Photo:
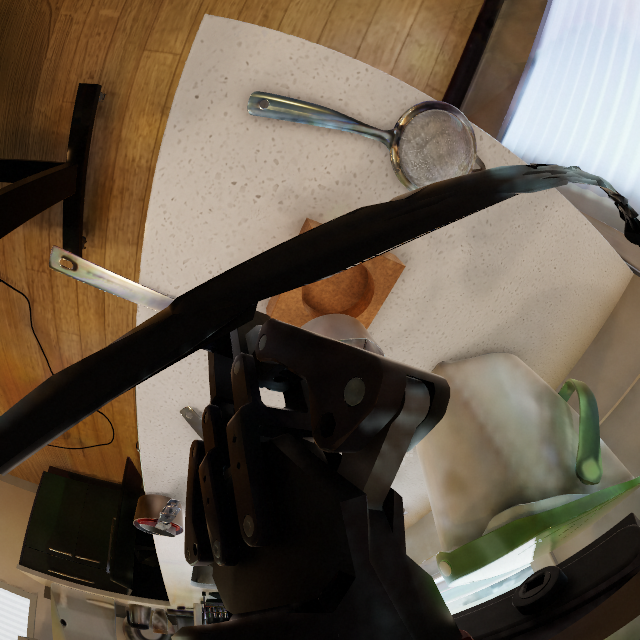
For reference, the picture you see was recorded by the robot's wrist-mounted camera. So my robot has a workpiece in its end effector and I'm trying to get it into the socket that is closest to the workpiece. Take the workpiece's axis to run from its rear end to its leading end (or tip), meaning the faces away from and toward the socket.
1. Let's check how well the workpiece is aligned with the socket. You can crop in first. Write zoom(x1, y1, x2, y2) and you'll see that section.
zoom(220, 200, 460, 440)
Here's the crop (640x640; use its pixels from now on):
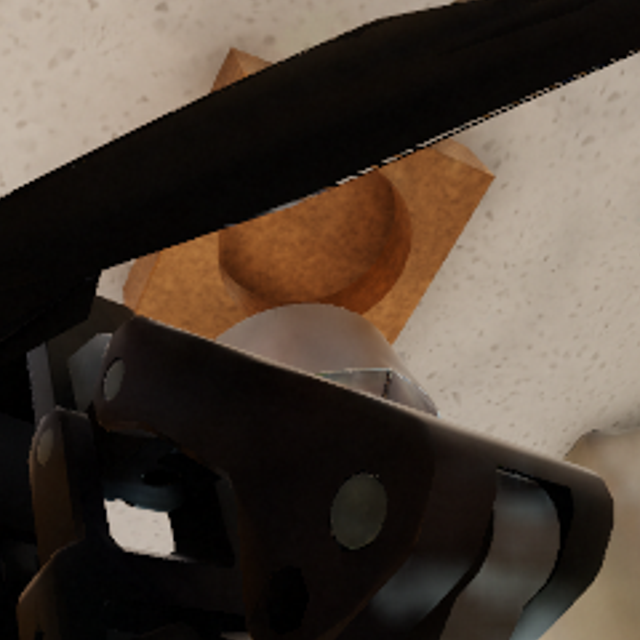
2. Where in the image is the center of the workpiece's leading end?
(289, 391)
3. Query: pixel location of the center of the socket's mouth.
(316, 249)
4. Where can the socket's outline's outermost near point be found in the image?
(285, 164)
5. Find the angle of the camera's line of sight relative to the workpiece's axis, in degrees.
43
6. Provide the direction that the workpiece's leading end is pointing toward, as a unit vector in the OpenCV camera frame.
[-0.23, -0.58, 0.78]
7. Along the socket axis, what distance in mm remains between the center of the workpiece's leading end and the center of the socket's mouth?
53.9 mm
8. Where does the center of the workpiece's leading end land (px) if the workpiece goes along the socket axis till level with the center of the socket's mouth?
(251, 272)
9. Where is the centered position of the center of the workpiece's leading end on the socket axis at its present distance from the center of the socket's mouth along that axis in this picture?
(367, 363)
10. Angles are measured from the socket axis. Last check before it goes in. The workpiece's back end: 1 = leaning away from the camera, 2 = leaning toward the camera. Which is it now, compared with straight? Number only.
1
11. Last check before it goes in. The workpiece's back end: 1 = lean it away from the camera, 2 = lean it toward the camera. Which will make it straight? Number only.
2
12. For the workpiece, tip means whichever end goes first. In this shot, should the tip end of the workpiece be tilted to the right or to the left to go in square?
It should be tilted to the right.
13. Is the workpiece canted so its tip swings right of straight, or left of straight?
Left
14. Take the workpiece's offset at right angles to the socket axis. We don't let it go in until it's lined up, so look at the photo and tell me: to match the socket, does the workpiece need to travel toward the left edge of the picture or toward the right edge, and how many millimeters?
Toward the right edge, 19.5 mm
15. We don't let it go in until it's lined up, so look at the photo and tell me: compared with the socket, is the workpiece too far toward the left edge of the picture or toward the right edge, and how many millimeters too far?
Toward the left edge, 19.5 mm
